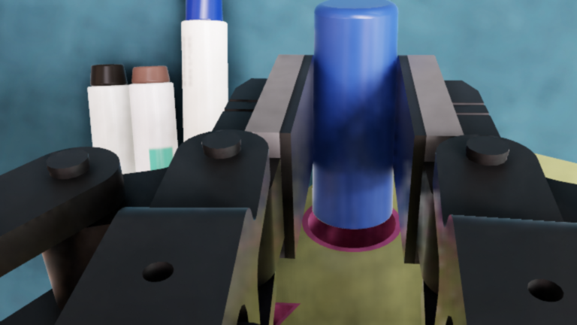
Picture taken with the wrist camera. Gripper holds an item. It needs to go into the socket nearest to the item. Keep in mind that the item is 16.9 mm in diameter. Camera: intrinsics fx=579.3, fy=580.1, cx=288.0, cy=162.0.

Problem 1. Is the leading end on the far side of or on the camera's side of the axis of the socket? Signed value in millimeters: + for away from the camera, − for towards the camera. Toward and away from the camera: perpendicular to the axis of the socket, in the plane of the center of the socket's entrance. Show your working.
Leading end at (352,209), socket at (351,221)
Gap along the axis ≈ 3.3 mm
Pushed straight in, it lands at (351,222)
Its miss has a component of 1.1 px towards the camera
Scale that way ≈ 2.67 px/mm
Offset = 1.1 / 2.67 = 0.4 mm
So: -0.4

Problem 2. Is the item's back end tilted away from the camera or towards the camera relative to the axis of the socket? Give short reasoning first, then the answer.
If it were straight, the item would be seen about 56° from end-on
It's seen about 61° from end-on
Its back end leans 61 - 56 = 5° away from the camera, so its leading end points towards the camera
So: Away

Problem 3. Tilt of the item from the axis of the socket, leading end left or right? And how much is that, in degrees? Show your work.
Leading end at (352,209)
30 mm back along its center line: (354,71)
If it were straight, that would be at (354,76)
The difference has a component of 0.5 px right
At about 5.3 px/mm, that's 0.5 / 5.3 = 0.1 mm
Its back end leans asin(0.1 / 30) = 0° that way
So: 0 deg
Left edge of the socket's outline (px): (307,220)
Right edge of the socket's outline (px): (395,222)
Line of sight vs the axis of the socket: 55 deg
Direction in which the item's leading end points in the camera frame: [0.03, 0.91, 0.41]
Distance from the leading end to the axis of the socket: 0.4 mm
